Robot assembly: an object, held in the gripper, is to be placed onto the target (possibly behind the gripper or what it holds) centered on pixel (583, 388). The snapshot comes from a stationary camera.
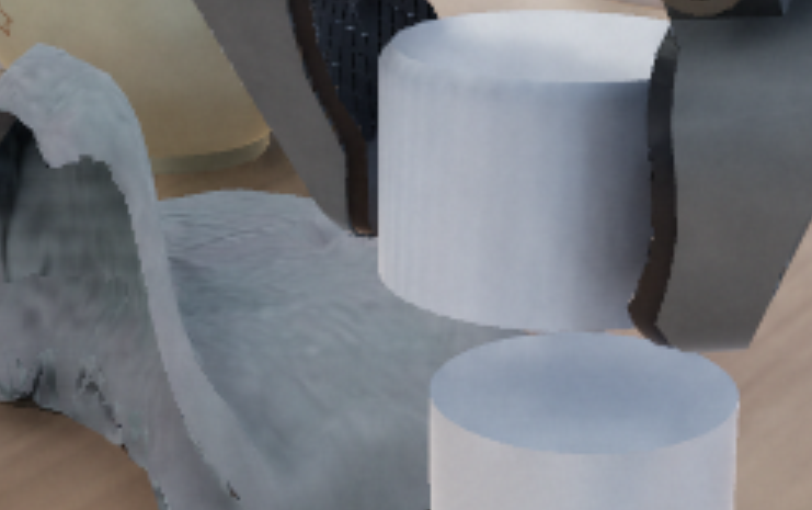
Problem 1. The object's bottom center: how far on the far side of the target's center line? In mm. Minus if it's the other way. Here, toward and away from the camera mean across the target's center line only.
+3.1

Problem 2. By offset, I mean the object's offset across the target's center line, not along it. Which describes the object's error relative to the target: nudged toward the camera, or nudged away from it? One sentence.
It's nudged away from the camera.

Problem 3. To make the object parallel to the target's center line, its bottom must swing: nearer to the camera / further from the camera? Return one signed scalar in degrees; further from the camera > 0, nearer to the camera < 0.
+1

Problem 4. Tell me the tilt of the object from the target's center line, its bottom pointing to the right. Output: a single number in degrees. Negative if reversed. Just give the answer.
-1

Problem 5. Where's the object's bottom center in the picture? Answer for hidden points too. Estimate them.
(554, 270)

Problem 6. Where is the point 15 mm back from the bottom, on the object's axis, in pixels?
(559, 130)

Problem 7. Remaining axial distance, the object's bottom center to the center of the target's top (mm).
11.8 mm

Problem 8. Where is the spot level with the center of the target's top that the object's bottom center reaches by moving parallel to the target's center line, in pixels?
(553, 376)

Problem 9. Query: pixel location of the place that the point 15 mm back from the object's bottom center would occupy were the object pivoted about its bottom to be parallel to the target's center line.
(556, 131)
